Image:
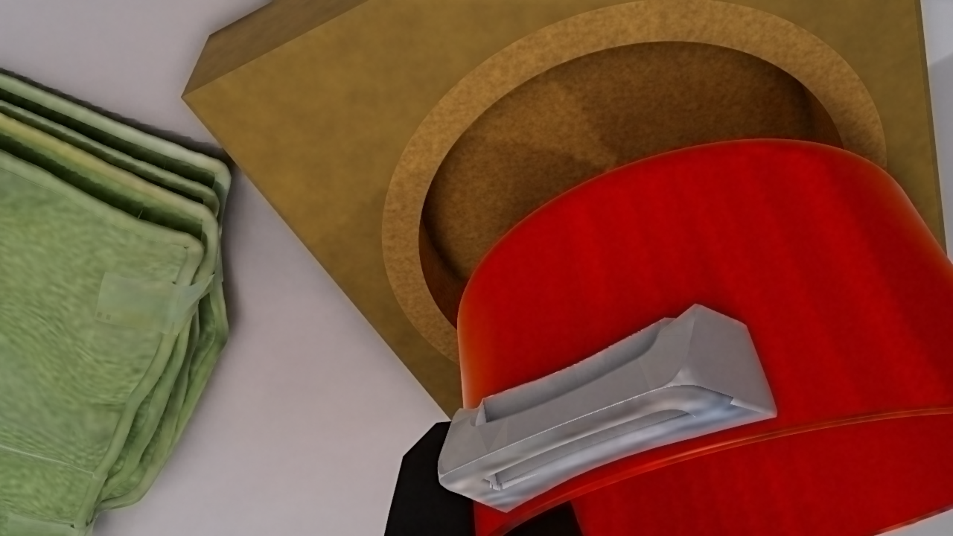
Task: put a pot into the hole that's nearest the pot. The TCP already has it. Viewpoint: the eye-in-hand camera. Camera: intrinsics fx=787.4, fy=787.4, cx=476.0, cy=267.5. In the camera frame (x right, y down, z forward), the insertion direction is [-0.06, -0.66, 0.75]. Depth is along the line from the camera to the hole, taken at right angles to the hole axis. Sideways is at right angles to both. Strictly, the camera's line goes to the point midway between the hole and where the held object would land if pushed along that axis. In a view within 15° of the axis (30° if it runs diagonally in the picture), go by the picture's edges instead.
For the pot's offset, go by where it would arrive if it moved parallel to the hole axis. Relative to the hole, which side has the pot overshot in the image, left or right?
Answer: Right

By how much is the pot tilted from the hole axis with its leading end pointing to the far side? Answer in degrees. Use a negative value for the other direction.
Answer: -18

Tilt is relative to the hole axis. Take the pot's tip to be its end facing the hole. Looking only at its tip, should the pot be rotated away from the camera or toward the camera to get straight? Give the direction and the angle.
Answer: Away from the camera, 18°

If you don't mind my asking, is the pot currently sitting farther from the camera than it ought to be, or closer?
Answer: closer

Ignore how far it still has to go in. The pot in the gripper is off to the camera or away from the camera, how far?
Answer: To the camera, 1 mm.

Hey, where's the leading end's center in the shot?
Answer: (667, 269)

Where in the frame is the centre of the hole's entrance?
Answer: (630, 240)

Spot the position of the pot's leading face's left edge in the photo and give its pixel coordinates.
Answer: (480, 326)

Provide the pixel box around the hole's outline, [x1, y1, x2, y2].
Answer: [418, 41, 846, 380]

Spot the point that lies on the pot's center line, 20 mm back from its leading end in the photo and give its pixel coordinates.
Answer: (699, 366)

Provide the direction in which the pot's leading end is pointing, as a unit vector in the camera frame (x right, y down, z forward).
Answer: [-0.15, -0.84, 0.52]

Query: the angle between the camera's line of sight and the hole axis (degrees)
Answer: 41

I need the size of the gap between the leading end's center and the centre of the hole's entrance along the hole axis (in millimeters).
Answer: 12

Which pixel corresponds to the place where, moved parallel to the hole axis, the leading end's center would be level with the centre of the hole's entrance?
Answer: (653, 229)
